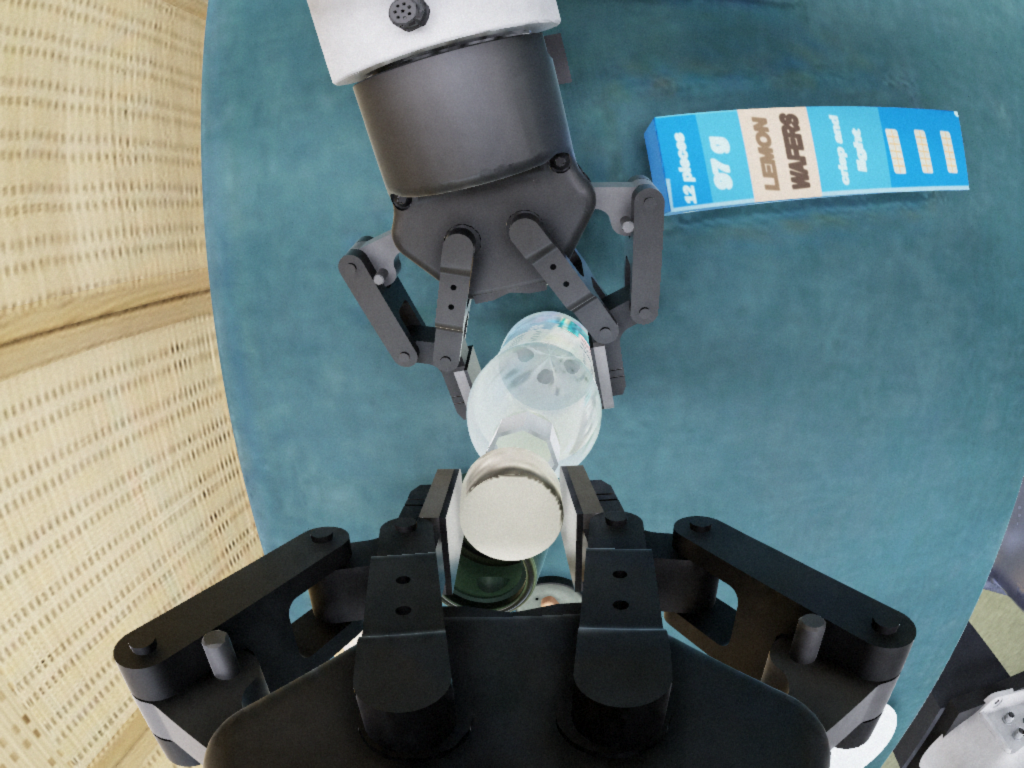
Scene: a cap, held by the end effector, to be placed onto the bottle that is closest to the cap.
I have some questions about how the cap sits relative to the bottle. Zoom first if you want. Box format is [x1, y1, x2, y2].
[440, 380, 610, 550]
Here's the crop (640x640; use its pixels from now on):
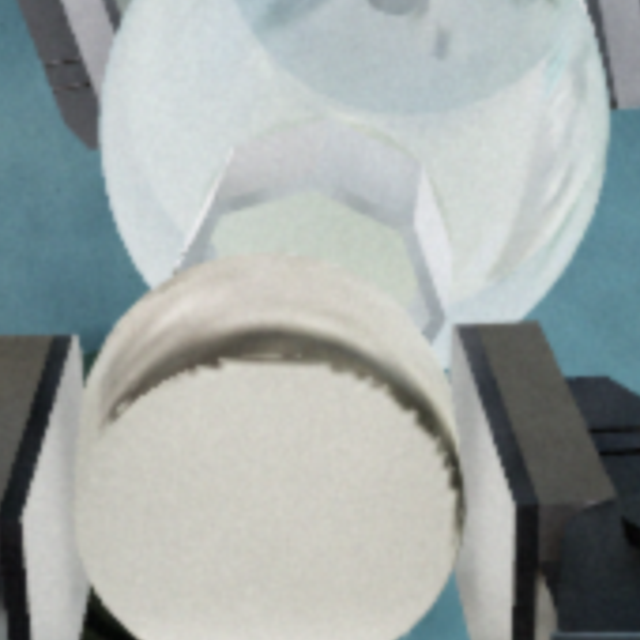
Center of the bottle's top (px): (305, 306)
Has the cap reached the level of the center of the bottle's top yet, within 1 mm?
No
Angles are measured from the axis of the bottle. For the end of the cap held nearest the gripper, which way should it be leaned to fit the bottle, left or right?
left
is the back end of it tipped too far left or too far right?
right
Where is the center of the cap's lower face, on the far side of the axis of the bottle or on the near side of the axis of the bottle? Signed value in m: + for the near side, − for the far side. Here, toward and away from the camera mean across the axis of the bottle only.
-0.003
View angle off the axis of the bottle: 26 degrees
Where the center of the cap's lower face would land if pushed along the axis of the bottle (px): (289, 332)
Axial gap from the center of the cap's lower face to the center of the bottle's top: 0.016 m
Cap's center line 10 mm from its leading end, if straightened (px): (249, 471)
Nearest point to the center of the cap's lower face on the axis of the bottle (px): (283, 384)
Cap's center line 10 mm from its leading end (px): (268, 471)
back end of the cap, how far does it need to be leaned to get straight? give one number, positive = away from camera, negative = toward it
+3°
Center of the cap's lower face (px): (266, 413)
